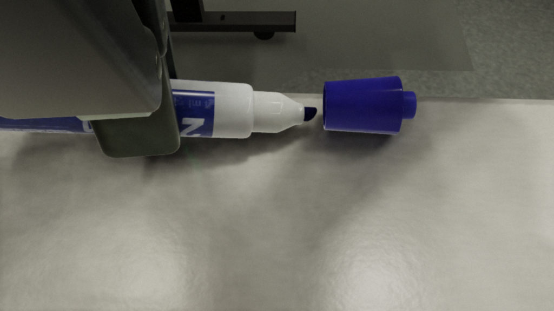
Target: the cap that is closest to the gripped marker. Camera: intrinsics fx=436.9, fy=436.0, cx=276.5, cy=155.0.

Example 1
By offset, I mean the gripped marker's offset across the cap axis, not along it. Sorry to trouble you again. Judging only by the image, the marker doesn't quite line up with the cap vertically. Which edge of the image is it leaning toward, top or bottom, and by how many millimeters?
Bottom, 2 mm
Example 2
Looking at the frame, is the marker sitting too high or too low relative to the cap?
Too low
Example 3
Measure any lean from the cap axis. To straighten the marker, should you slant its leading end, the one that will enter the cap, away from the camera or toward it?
toward
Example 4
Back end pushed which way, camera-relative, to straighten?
Away from the camera.
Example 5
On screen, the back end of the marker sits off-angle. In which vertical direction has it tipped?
Up
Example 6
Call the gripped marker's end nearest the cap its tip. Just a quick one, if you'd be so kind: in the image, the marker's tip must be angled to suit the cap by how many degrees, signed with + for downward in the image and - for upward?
-3°
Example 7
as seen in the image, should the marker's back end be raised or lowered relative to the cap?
it should be lowered.
